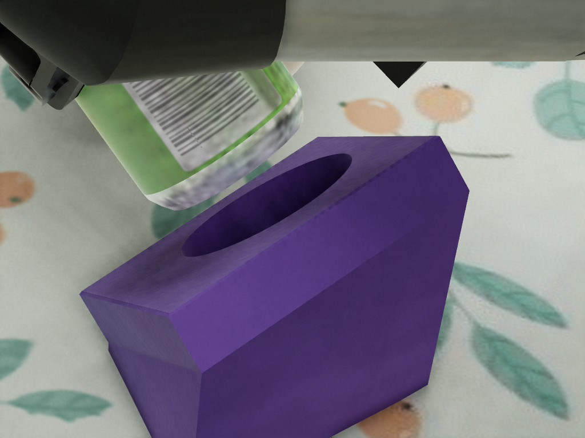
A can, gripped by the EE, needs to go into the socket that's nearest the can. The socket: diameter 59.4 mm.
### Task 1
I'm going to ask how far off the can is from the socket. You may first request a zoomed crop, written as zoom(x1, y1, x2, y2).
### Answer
zoom(70, 20, 380, 330)
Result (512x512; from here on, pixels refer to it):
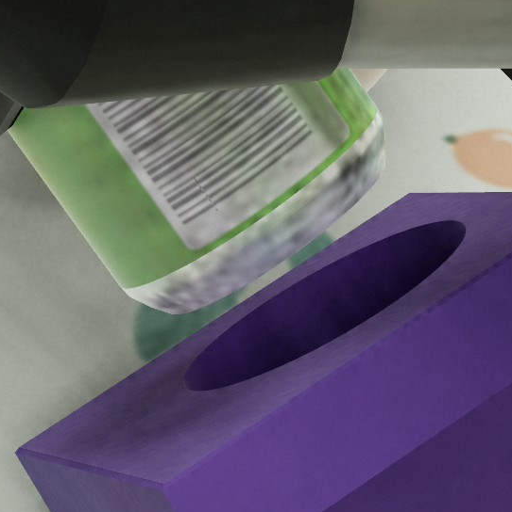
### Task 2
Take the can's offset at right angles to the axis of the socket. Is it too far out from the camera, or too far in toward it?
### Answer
Too far out from the camera, 2.5 mm.
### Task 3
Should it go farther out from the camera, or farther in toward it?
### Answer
Farther in toward the camera, 2.5 mm.
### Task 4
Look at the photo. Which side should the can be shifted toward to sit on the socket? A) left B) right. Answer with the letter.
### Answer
B
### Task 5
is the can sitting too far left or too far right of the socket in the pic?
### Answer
too far left
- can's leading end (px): [276, 236]
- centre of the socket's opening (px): [323, 304]
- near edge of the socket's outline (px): [341, 335]
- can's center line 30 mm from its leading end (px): [183, 104]
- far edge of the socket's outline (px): [307, 276]
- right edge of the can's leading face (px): [389, 158]
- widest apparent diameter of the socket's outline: 323 px
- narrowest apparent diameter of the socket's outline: 68 px
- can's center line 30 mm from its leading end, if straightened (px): [196, 95]
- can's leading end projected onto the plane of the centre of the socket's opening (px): [316, 305]
